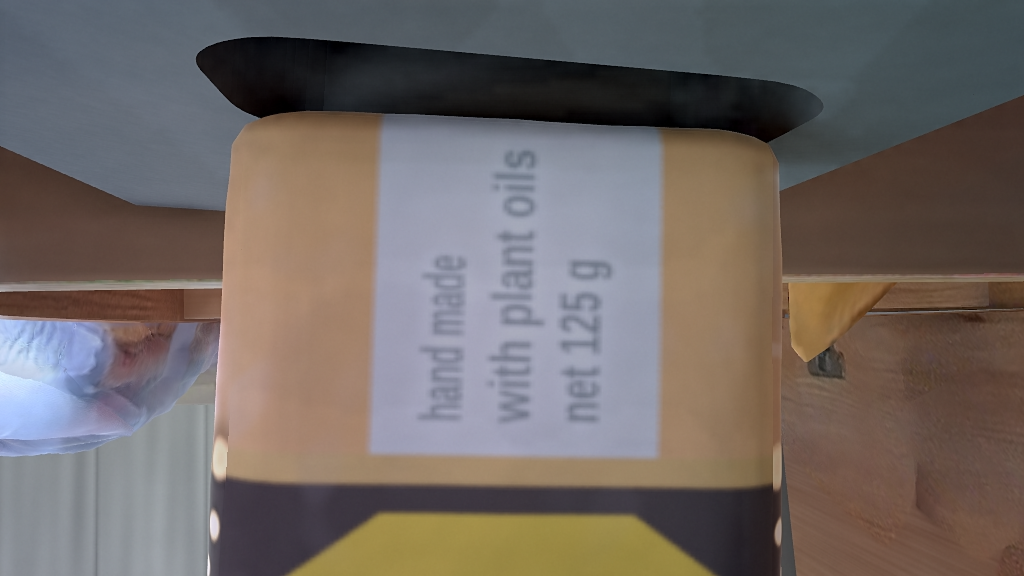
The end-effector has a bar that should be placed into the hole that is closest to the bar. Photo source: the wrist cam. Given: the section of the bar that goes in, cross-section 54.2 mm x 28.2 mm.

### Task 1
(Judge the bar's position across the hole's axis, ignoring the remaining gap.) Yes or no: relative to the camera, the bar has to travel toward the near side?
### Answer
Yes

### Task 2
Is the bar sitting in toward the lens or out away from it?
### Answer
out

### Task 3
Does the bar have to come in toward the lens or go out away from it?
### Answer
in

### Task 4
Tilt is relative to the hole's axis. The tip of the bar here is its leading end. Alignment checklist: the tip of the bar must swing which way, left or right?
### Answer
right

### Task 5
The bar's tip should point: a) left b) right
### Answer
b
